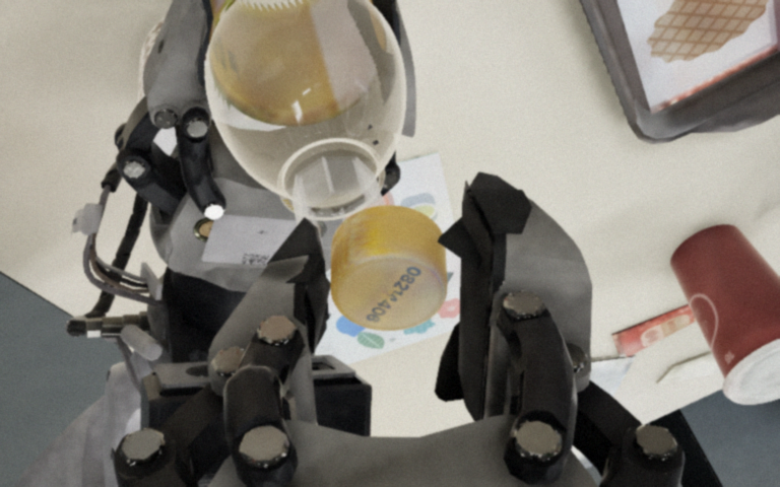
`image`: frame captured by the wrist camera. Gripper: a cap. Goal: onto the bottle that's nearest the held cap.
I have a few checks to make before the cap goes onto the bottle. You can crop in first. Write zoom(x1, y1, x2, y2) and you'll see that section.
zoom(230, 90, 510, 370)
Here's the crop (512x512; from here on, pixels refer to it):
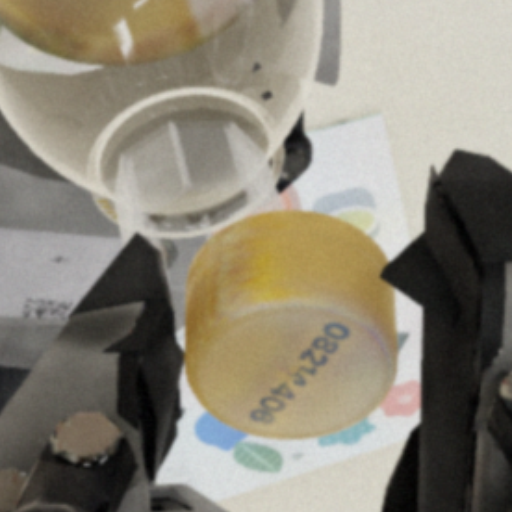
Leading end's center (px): (290, 285)
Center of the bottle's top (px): (205, 240)
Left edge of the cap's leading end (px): (189, 300)
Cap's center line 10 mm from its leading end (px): (290, 336)
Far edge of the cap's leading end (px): (306, 355)
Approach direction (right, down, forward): [-0.23, -0.73, 0.65]
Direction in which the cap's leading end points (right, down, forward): [-0.01, -0.69, 0.72]
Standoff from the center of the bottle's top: 0.0126 m
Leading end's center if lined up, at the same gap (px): (223, 304)
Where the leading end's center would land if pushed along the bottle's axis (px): (270, 222)

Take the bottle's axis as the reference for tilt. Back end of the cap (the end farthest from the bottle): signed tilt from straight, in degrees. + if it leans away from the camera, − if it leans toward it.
-7°

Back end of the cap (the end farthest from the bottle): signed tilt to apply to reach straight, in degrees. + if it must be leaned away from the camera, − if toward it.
7°

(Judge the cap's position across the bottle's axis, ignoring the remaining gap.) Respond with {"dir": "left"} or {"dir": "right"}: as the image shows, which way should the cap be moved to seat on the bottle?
{"dir": "left"}

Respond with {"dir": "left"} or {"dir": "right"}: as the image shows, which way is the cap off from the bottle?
{"dir": "right"}

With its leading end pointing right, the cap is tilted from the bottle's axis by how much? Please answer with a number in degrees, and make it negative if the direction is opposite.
12

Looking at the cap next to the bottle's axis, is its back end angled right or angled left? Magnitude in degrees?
12 degrees left
